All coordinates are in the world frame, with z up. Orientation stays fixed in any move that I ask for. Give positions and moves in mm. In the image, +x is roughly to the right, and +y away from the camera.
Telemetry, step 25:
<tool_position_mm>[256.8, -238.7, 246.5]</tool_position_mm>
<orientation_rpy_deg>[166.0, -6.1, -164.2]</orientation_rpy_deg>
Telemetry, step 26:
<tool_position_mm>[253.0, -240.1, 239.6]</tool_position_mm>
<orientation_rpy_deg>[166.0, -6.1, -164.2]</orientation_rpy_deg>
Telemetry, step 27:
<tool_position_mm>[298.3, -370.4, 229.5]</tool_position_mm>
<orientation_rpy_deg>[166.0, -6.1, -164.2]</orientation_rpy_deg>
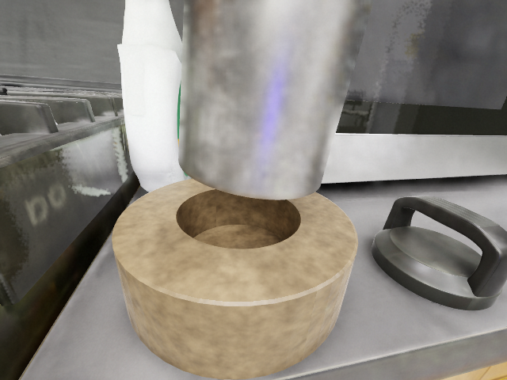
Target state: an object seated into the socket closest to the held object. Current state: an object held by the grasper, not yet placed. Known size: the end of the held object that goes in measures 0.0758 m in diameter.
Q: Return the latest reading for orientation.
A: [166.0, -6.1, -164.2]
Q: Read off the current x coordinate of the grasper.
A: 298.3 mm
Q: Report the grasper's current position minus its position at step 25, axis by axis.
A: [41.5, -131.7, -17.0]
